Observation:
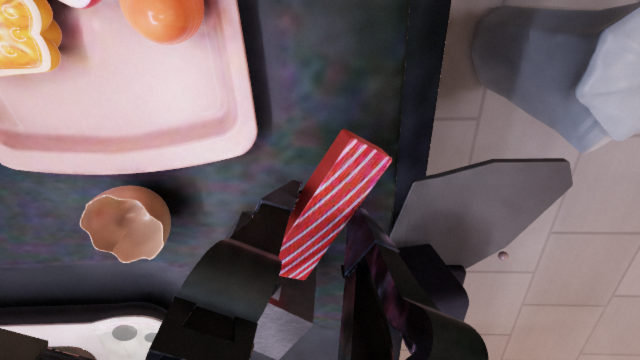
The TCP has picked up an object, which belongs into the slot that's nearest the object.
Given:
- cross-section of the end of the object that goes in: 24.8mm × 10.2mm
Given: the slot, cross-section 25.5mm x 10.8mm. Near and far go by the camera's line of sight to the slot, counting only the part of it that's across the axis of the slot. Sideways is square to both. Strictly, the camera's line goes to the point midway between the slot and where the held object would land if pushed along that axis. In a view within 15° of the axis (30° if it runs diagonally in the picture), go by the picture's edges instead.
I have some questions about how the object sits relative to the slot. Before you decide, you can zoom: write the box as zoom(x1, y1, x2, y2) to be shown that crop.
zoom(160, 100, 420, 360)
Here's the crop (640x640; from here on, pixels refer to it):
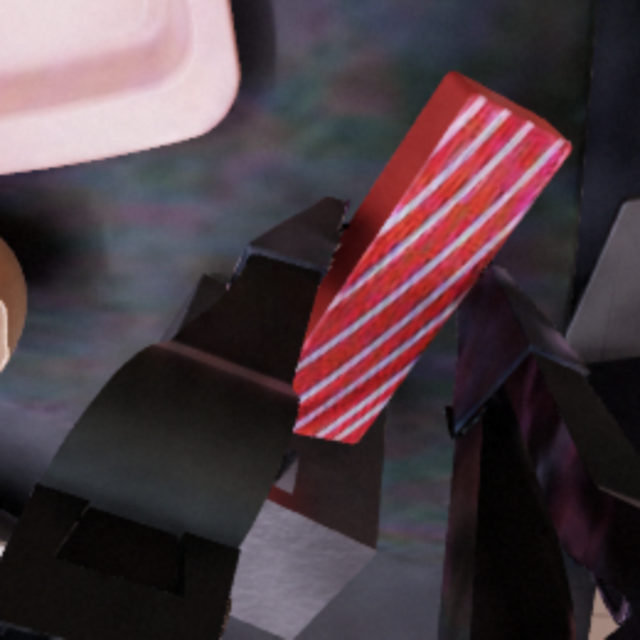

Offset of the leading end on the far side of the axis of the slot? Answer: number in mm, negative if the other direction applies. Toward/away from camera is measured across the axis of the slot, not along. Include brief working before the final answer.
Leading end at [298, 417], slot at [241, 447]
Gap along the axis ≈ 12.6 mm
Pushed straight in, it lands at [268, 455]
Its miss has a component of 10.9 px further from the camera
Scale that way ≈ 3.64 px/mm
Offset = 10.9 / 3.64 = 3.0 mm
=> 3.0

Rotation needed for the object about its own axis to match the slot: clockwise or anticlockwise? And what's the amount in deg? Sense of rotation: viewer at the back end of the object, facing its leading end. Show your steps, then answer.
Across its leading end, its midline runs from [244, 406] to [349, 427]
Matched to the slot, that would run from [243, 390] to [352, 443]
So it's rolled about 22° anticlockwise
=> 22° clockwise

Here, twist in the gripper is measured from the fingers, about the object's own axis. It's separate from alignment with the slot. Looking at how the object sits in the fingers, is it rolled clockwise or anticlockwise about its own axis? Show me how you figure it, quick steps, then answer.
Across its leading end, its midline runs from [244, 406] to [349, 427]
Square in the fingers, that would run from [243, 392] to [352, 441]
So it's rolled about 19° anticlockwise
=> Anticlockwise

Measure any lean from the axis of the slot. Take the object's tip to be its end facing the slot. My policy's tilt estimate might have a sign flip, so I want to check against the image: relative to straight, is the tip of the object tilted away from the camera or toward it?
The tip is tilted toward the camera.

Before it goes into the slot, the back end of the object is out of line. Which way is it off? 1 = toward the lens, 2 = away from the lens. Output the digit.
2

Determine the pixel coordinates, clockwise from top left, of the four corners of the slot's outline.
[192, 400], [300, 453], [292, 494], [177, 440]

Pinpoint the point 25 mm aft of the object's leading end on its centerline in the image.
[364, 322]

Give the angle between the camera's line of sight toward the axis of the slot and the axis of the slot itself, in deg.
45

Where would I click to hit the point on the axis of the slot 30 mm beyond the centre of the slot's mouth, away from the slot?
[315, 351]

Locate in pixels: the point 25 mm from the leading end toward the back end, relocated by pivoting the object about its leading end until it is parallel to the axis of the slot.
[365, 334]
